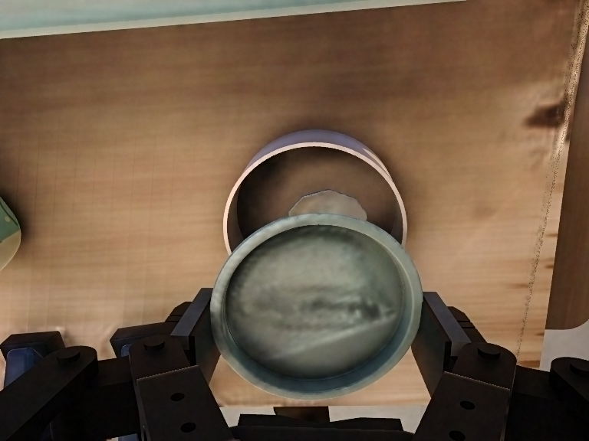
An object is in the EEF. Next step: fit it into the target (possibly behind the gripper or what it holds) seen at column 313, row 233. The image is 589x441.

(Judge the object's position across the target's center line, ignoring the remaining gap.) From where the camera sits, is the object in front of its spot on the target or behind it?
behind

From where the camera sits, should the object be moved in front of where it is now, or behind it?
in front

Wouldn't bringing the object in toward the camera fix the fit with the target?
Yes

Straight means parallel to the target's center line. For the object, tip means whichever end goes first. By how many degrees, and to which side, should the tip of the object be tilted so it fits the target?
7° to the right

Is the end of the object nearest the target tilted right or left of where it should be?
left

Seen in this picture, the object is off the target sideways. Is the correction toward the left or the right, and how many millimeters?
Toward the left, 1.4 mm

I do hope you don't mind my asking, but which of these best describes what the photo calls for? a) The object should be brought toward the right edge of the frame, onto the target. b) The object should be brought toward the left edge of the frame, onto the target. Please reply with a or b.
b

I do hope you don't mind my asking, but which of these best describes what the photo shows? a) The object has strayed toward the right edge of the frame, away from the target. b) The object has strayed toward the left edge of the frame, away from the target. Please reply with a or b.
a

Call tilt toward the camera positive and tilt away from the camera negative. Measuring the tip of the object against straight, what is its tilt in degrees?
-2°
